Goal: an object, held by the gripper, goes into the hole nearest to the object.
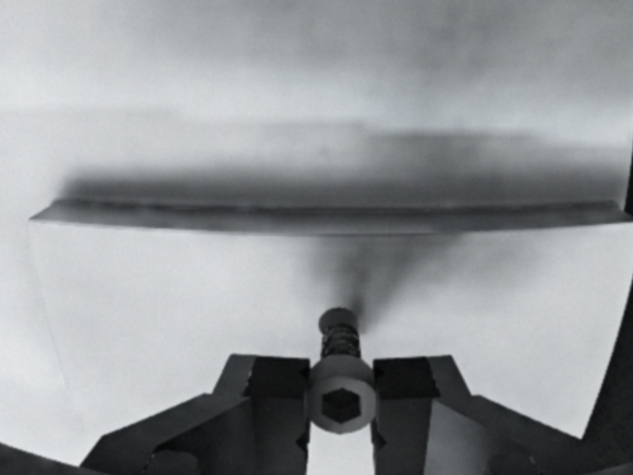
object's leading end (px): (340, 338)
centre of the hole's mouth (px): (338, 324)
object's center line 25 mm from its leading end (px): (341, 396)
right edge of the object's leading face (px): (359, 337)
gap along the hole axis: 2.4 mm
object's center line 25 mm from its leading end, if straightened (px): (343, 413)
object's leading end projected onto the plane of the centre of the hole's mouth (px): (340, 332)
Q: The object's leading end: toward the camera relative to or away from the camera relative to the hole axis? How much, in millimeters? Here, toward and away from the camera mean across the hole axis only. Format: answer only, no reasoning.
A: away, 2.3 mm
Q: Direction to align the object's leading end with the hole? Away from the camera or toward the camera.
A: toward
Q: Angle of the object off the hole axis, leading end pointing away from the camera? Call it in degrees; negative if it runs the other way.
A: 9
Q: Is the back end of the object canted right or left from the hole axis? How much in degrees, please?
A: left, 1 deg
